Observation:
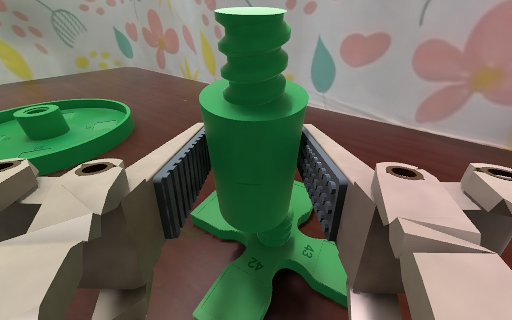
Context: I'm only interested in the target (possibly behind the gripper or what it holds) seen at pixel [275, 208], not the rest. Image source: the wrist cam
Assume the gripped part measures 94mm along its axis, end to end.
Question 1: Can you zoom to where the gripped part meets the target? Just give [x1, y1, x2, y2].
[160, 20, 400, 260]
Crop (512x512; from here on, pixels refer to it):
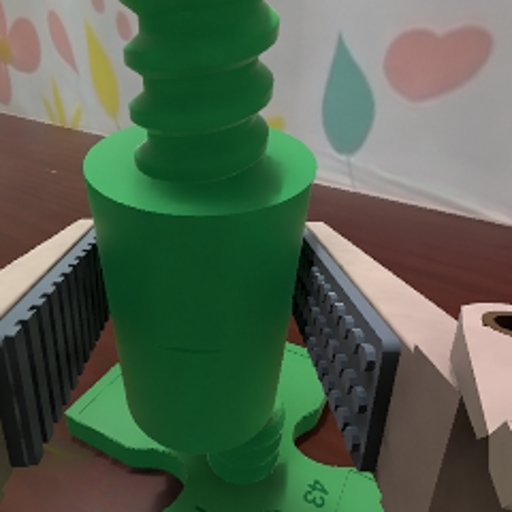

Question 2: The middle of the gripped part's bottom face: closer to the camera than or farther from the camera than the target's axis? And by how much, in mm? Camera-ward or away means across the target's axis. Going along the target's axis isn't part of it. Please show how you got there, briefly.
Lower end at [201, 385], target at [246, 402]
Gap along the axis ≈ 11.5 mm
Pushed straight on, it lands at [200, 413]
Its miss has a component of 14.7 px closer to the camera
Scale that way ≈ 2.53 px/mm
Offset = 14.7 / 2.53 = 5.8 mm
=> Closer, 5.8 mm

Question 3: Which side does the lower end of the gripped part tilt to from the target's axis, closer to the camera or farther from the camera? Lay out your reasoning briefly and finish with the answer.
If it were straight, the gripped part would be seen about 45° from end-on
It's seen about 38° from end-on
Its upper end leans 45 - 38 = 7° closer to the camera, so its lower end points farther from the camera
=> Farther
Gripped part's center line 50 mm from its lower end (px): [200, 235]
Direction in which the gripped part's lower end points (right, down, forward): [0.00, 0.75, 0.66]
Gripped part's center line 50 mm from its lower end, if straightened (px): [204, 222]
